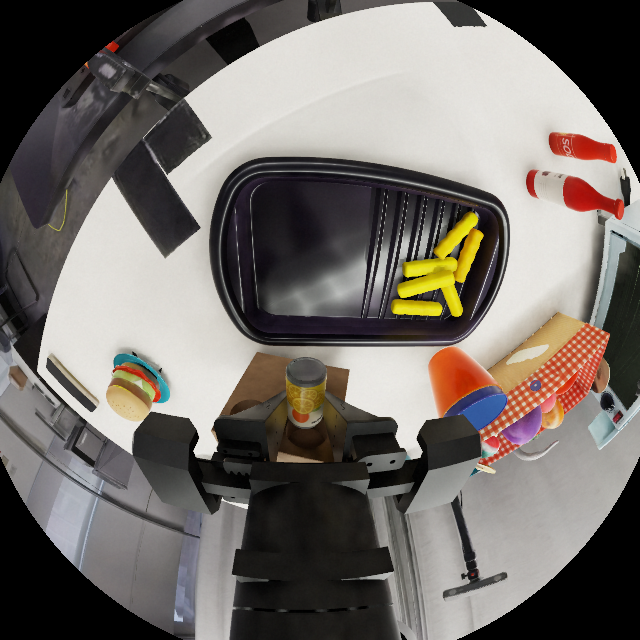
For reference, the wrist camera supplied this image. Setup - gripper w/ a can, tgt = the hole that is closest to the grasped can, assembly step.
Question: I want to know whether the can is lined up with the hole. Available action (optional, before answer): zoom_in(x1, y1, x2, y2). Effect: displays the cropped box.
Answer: zoom_in(250, 360, 380, 490)
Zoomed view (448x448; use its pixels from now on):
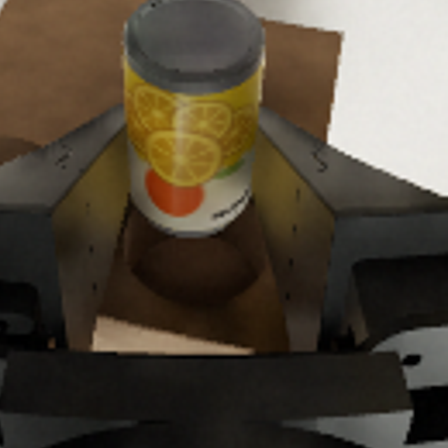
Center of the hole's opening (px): (196, 240)
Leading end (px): (189, 199)
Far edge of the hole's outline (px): (199, 181)
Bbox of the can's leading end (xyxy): [139, 162, 240, 240]
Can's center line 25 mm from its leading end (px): (191, 128)
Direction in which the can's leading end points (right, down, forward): [-0.06, 0.88, 0.47]
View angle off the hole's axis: 30°
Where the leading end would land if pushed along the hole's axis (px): (189, 203)
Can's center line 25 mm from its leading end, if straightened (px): (192, 136)
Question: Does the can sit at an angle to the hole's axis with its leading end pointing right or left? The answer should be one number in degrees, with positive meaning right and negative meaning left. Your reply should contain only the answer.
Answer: 0
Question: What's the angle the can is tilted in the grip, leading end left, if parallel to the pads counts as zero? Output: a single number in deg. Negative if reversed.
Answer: 1
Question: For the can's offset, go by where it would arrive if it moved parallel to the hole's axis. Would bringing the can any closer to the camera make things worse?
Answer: No
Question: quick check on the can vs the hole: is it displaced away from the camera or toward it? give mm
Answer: away from the camera, 11 mm
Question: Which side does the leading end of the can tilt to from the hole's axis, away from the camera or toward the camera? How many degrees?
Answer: 5° toward
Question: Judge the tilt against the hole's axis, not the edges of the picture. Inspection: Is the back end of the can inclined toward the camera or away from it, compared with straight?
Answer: The back end is inclined 5° away from the camera.
